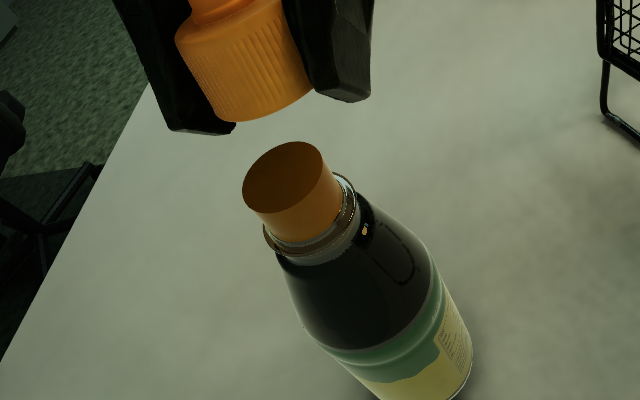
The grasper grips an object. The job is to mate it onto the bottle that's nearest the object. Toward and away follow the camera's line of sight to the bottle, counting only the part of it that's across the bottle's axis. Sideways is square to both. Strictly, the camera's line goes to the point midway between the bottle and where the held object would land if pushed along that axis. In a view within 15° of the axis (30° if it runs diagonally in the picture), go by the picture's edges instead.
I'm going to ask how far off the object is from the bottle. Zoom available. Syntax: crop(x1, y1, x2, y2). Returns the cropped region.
crop(190, 0, 540, 350)
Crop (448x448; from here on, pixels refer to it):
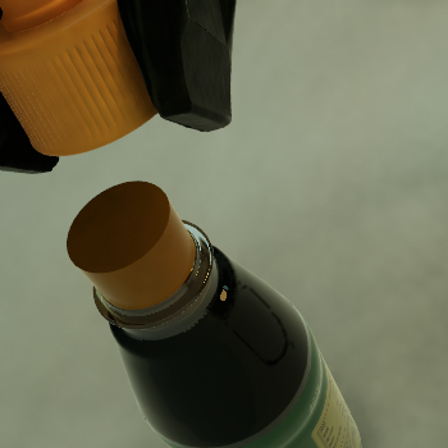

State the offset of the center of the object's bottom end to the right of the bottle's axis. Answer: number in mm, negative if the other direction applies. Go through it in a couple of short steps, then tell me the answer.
Bottom at (107, 103), bottle at (117, 225)
Gap along the axis ≈ 28.5 mm
Pushed straight on, it lands at (167, 200)
Its miss has a component of 55.7 px right
Scale that way ≈ 4.57 px/mm
Offset = 55.7 / 4.57 = 12.2 mm
Final answer: +12.2

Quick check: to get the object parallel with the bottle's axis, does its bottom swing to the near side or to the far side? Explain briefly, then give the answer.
If it were straight, the object would be seen about 58° from end-on
It's seen about 67° from end-on
Its top leans 67 - 58 = 9° to the far side, so its bottom points to the near side
Final answer: Far side

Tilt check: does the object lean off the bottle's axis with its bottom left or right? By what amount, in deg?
Left, 4°
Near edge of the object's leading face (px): (133, 132)
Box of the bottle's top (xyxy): [67, 181, 169, 273]
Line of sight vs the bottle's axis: 49°
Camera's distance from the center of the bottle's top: 14.4 cm
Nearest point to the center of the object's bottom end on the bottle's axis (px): (49, 134)
